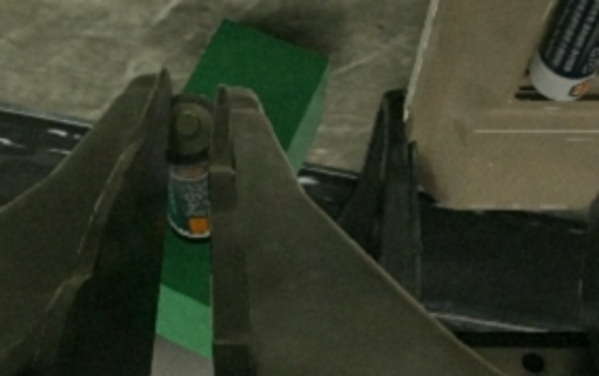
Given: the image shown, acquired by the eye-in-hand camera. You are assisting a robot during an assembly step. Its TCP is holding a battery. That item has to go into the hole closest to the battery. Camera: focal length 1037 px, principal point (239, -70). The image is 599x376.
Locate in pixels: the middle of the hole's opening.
(197, 213)

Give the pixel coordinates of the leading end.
(197, 207)

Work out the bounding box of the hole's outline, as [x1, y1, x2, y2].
[166, 184, 229, 244]

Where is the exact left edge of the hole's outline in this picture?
(166, 214)

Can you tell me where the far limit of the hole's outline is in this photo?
(197, 184)

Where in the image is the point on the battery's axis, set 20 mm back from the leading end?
(193, 174)

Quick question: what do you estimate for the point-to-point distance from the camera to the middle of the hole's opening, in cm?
18.5 cm

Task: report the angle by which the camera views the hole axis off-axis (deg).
25

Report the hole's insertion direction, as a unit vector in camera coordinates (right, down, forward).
[-0.02, 0.64, 0.77]

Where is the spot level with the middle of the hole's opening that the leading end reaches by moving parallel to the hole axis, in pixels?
(198, 215)

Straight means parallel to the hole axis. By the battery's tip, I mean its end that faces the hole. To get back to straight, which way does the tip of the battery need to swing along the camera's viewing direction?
Toward the camera

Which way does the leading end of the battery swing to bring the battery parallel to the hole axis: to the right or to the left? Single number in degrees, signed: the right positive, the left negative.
-1

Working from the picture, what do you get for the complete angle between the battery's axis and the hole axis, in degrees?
11
